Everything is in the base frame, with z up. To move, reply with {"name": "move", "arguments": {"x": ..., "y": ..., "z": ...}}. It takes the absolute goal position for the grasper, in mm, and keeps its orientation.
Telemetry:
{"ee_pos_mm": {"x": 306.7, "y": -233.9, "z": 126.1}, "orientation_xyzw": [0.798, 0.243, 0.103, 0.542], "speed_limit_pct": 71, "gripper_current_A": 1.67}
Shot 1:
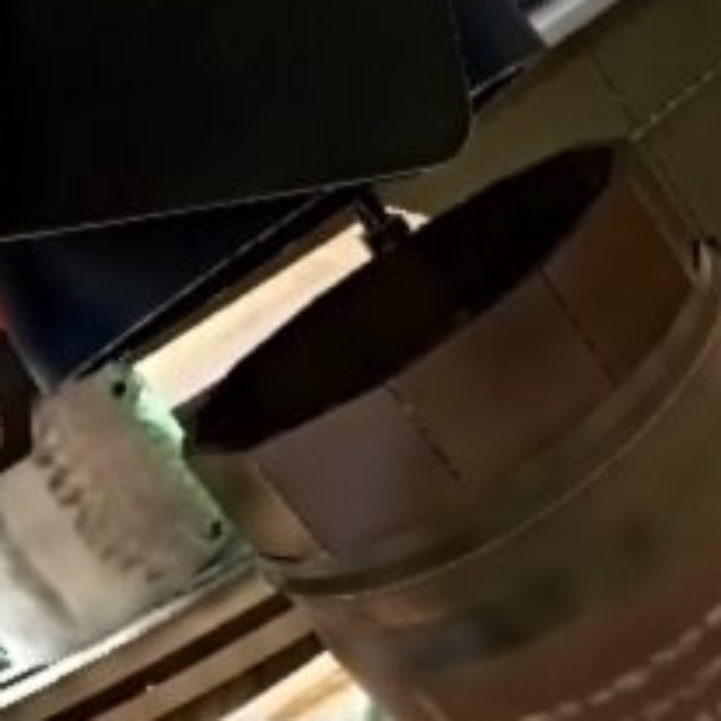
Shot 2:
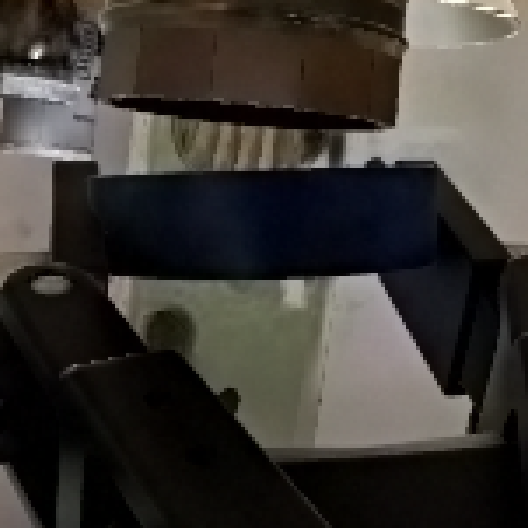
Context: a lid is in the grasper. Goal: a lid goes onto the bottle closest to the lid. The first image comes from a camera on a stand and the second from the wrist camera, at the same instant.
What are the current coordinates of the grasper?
{"x": 306.7, "y": -233.9, "z": 126.1}
